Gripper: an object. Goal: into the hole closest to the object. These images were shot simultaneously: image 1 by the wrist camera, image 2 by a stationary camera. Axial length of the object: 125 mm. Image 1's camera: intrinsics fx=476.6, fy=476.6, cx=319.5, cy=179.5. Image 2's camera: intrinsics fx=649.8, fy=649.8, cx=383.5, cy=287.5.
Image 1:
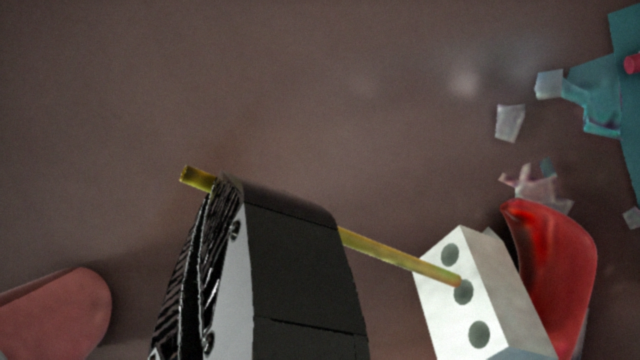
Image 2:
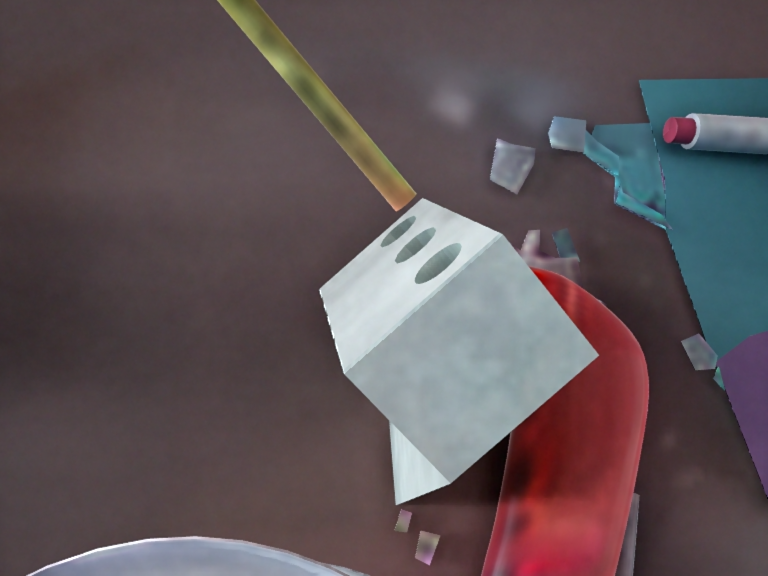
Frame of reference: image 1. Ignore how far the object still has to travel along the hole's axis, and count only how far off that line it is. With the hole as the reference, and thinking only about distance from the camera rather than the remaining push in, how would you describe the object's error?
Closer to the camera than the target
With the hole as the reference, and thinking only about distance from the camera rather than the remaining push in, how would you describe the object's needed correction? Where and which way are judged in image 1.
Further from the camera
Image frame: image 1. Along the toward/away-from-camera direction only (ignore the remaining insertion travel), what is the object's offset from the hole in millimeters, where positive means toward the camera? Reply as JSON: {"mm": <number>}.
{"mm": 2.8}
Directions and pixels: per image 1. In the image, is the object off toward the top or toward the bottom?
Top
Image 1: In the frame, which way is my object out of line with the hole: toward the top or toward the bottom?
top
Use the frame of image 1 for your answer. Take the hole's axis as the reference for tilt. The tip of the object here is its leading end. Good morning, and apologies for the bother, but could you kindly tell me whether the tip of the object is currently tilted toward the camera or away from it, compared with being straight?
Toward
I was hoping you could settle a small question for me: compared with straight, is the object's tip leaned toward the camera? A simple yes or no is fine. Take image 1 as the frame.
Yes
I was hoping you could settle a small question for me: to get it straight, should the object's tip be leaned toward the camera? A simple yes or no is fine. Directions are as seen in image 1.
No
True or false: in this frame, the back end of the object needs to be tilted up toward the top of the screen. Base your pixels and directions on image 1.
False
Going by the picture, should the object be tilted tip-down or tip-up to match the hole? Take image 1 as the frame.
tip-up
